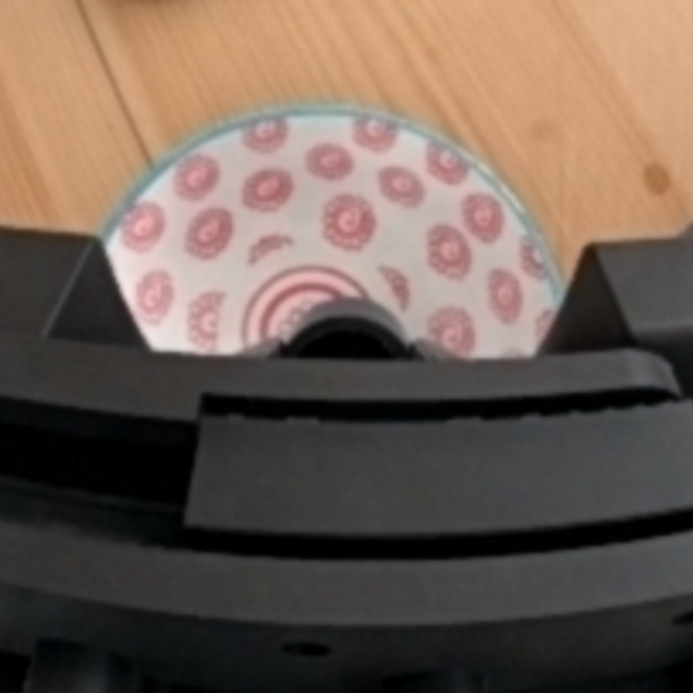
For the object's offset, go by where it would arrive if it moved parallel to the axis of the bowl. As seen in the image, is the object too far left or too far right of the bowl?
Too far right
